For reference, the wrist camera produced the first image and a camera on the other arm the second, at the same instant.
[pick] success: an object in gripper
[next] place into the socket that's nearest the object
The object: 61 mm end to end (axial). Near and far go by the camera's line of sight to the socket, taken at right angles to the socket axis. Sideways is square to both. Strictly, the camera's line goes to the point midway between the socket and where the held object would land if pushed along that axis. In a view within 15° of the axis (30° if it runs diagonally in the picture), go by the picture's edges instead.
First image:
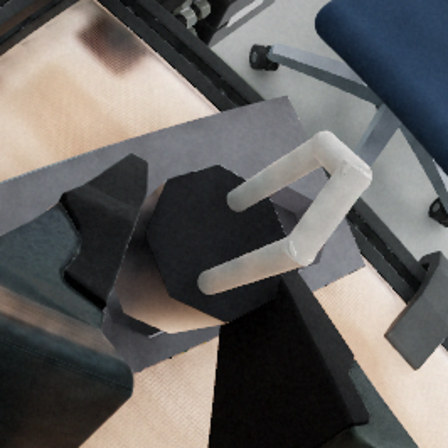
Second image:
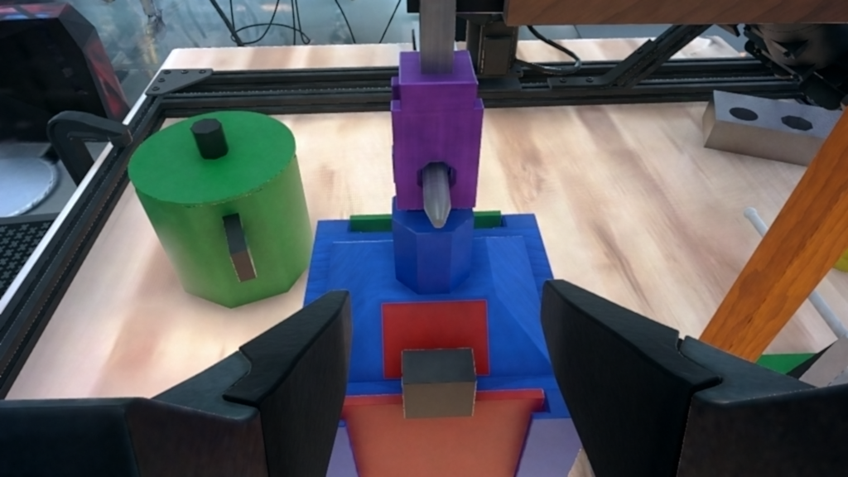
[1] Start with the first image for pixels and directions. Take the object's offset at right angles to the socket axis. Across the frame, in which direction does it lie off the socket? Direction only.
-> left
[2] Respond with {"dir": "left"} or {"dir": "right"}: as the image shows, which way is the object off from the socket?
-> {"dir": "left"}
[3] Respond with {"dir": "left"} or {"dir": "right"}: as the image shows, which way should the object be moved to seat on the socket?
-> {"dir": "right"}
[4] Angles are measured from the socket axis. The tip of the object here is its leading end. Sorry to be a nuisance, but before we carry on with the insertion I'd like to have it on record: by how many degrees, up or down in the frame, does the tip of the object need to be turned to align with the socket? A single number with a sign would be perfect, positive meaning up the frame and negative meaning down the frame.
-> +2°
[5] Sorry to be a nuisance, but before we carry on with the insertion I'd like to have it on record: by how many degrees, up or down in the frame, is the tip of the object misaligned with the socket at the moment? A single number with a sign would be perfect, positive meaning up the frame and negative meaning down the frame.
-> -2°
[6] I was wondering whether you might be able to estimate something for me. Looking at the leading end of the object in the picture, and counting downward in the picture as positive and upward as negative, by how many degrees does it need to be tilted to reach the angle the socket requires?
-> -2°
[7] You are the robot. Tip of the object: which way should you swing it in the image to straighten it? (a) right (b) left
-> a
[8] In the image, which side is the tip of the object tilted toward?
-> Left
